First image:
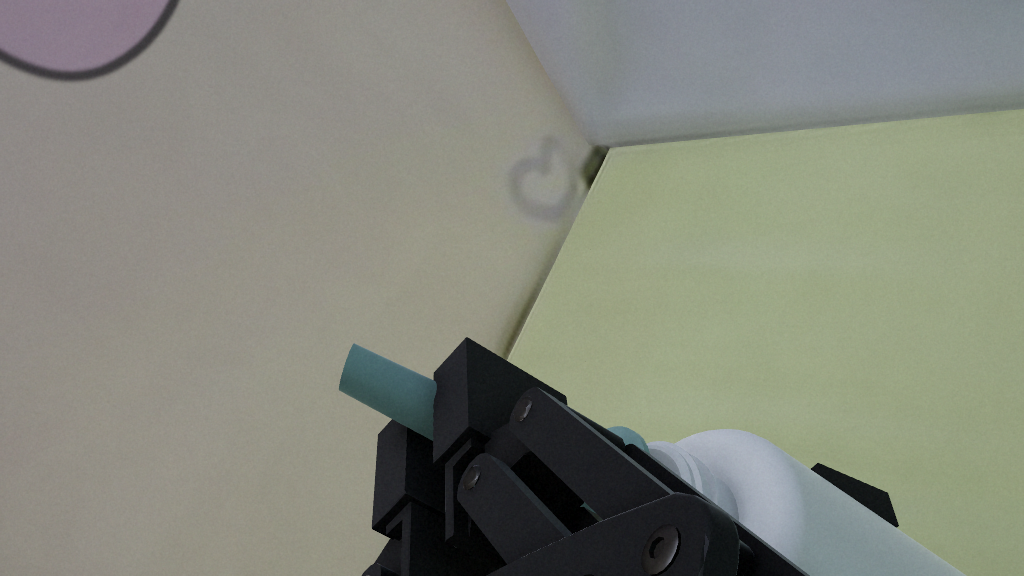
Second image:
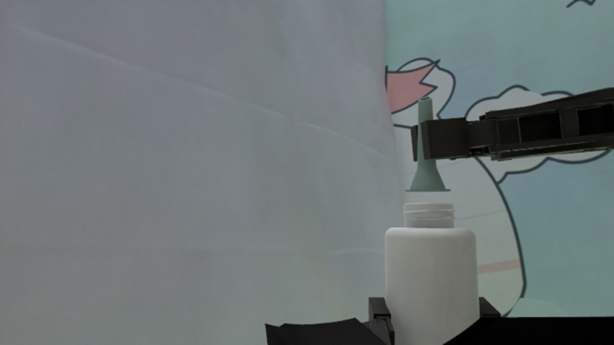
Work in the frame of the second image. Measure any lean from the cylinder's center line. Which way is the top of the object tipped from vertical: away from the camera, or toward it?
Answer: toward
